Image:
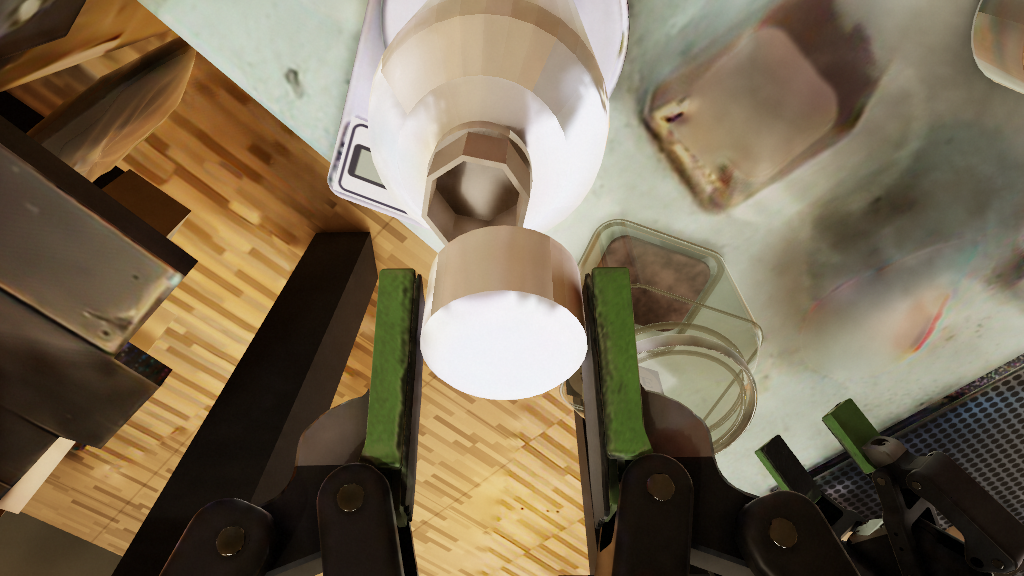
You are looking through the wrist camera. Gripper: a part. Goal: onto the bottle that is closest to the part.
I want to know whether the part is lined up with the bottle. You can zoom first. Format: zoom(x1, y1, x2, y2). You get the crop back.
zoom(370, 40, 740, 410)
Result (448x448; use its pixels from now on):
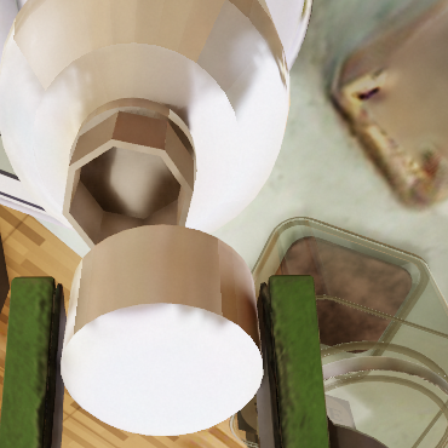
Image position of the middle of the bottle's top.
(127, 203)
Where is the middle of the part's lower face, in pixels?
(163, 295)
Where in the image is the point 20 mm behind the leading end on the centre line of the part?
(161, 381)
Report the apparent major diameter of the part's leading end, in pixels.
183 px
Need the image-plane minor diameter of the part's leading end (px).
130 px
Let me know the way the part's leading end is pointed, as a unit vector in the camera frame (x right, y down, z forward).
[0.00, -0.71, 0.71]
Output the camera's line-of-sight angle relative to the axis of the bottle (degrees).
26.1 degrees
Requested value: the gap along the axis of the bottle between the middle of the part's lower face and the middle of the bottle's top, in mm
25.8 mm
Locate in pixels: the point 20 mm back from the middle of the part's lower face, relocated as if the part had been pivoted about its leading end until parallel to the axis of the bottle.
(159, 363)
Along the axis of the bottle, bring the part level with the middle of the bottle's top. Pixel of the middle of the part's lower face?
(166, 228)
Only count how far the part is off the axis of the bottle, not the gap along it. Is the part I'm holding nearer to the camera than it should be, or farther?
It's farther than it should be.
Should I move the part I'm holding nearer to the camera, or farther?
I should move it nearer.
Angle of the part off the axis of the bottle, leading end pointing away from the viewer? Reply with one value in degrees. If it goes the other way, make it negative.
-11.7
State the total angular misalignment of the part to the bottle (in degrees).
11.9 degrees
